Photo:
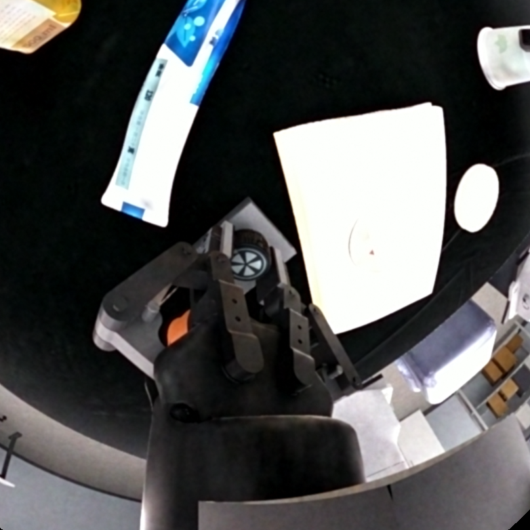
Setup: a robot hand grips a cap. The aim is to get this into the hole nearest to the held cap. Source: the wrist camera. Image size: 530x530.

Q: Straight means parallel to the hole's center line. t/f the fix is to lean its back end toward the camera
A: true
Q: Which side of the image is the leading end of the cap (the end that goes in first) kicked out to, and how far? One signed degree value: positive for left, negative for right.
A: -9°
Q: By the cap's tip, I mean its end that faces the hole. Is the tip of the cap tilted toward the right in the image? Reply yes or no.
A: yes
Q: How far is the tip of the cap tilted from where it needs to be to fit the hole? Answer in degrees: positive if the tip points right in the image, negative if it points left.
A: +9°
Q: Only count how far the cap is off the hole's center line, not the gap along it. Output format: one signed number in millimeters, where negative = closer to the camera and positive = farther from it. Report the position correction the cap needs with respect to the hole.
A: 10.0
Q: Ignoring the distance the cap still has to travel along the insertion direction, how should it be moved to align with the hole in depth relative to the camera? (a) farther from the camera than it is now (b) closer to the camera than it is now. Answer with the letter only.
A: a
